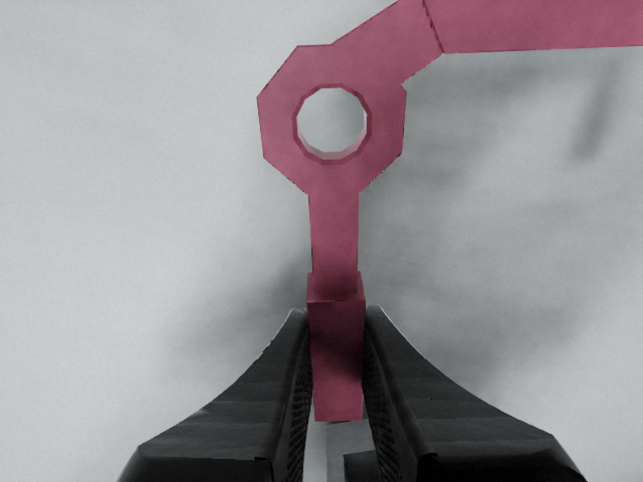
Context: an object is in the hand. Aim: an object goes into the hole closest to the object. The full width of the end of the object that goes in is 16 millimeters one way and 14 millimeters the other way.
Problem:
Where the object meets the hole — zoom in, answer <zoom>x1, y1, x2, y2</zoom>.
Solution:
<zoom>190, 192, 480, 482</zoom>
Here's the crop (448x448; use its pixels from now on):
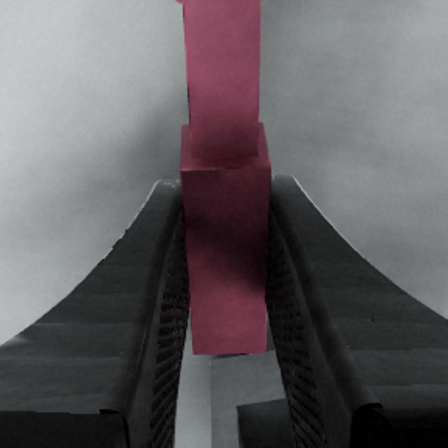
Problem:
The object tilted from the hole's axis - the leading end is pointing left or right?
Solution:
Left
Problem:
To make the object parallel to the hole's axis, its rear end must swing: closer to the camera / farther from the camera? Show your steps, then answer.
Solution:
If it were straight, the object would be seen about 54° from end-on
It's seen about 36° from end-on
Its rear end leans 54 - 36 = 18° closer to the camera, so its leading end points farther from the camera
Answer: Farther
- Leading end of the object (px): (228, 326)
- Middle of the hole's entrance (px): (272, 424)
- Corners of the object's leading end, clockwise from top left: (193, 301), (260, 300), (265, 353), (192, 355)
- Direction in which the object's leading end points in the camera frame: [0.04, 0.87, 0.50]
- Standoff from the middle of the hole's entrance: 27.5 mm
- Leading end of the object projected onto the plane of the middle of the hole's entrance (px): (247, 426)
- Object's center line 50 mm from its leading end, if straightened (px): (188, 120)
